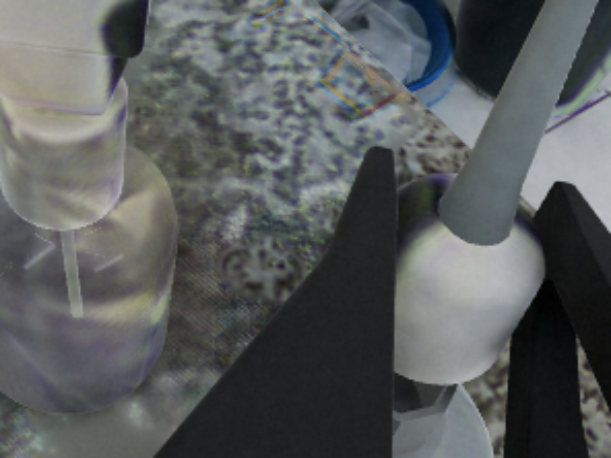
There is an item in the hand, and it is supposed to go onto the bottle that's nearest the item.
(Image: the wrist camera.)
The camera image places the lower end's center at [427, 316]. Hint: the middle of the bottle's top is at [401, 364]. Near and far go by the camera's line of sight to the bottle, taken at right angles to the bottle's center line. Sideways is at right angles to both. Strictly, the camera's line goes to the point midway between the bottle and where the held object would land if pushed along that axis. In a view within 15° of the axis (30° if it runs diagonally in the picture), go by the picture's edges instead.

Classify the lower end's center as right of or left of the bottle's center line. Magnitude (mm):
0.0 mm
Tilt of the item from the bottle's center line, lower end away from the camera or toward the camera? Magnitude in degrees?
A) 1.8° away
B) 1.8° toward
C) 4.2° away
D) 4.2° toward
D
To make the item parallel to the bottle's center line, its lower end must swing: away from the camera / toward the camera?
Away
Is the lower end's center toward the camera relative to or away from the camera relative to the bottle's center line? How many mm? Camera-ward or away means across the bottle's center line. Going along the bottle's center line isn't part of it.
5.8 mm away
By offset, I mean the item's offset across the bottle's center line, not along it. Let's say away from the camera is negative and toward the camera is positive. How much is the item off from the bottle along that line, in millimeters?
-5.8 mm
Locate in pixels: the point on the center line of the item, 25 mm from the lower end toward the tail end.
[480, 207]
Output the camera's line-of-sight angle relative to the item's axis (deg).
41.3
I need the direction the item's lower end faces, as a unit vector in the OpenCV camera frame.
[-0.34, 0.71, 0.62]
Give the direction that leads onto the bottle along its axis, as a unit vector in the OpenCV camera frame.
[-0.34, 0.66, 0.67]
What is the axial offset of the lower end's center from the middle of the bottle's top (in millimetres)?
6.4
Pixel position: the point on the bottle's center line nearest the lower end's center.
[412, 343]
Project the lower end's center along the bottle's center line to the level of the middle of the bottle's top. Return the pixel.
[415, 338]
